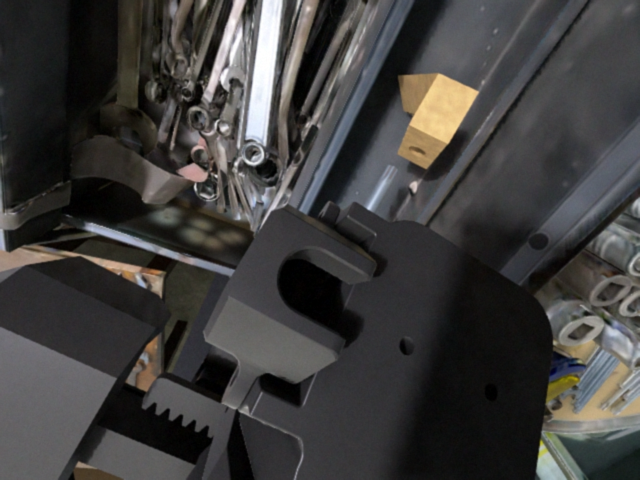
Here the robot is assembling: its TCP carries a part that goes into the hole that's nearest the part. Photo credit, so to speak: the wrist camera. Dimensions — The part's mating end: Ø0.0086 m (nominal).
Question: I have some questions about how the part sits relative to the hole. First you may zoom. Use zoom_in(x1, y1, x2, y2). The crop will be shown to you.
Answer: zoom_in(340, 110, 440, 210)
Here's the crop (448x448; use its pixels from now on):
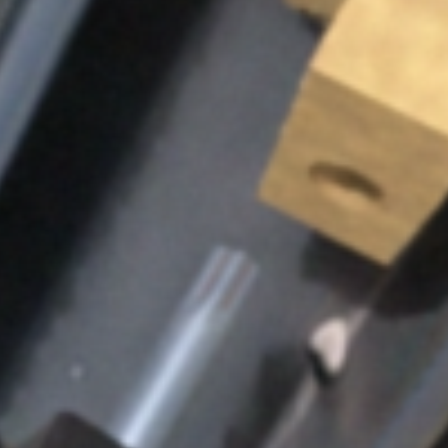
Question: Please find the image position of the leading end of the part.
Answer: [238, 259]
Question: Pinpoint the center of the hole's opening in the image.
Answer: [347, 188]
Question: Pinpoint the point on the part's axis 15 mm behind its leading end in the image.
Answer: [185, 351]
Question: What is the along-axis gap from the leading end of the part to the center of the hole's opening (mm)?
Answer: 14
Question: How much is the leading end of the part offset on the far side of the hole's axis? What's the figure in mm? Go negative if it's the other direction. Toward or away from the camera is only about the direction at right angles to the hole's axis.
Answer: +4
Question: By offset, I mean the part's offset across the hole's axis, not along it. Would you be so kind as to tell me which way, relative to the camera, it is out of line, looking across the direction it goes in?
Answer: Away from the camera
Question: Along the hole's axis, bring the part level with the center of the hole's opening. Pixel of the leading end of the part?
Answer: [289, 172]
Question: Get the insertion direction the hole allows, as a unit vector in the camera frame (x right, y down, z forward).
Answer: [0.50, -0.86, -0.04]
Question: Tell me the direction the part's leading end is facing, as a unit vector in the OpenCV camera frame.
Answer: [0.51, -0.86, 0.04]
